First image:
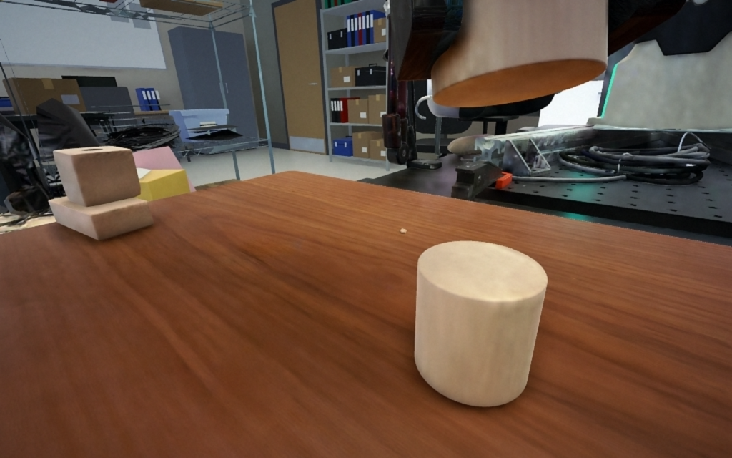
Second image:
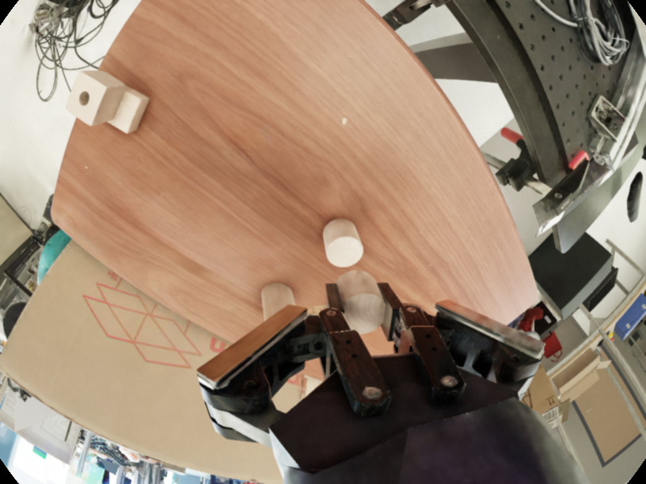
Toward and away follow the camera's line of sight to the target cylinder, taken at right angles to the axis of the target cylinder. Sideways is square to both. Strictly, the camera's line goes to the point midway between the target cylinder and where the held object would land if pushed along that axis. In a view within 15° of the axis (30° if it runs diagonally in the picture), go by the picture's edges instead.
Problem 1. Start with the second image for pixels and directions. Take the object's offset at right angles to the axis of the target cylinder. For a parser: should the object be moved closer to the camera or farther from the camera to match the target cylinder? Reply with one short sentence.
It should be moved closer to the camera.
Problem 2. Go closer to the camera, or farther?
Closer.
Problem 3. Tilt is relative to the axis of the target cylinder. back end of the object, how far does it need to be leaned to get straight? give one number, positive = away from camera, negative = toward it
+14°
